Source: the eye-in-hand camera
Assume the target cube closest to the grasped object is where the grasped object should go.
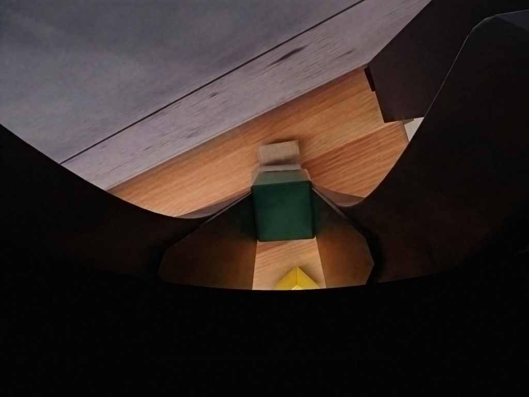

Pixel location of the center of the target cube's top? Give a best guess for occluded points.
x=276, y=195
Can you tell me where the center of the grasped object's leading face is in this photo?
x=284, y=195
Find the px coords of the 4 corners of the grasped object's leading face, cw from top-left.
x=256, y=172, x=307, y=168, x=310, y=216, x=262, y=220
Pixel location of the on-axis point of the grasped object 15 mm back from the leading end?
x=283, y=204
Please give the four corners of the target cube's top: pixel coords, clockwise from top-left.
x=250, y=171, x=299, y=169, x=300, y=218, x=254, y=219
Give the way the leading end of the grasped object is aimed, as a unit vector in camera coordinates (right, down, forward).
[0.08, -0.32, 0.94]
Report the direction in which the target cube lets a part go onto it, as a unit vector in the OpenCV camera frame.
[0.11, -0.24, 0.96]
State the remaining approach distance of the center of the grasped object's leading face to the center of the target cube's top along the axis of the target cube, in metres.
Unclear from nearly end-on: about 0.0000 to 0.0130 m. A look from the side would settle it.
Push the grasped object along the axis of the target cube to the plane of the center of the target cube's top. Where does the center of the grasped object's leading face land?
x=284, y=193
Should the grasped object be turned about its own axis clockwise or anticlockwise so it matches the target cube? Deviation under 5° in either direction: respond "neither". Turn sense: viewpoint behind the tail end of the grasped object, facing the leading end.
neither
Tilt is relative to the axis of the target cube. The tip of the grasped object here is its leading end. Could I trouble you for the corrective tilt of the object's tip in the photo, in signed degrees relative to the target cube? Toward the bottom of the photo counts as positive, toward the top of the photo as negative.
+5°
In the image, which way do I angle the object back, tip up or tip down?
Tip down
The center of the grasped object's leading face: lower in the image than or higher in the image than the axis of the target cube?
Higher
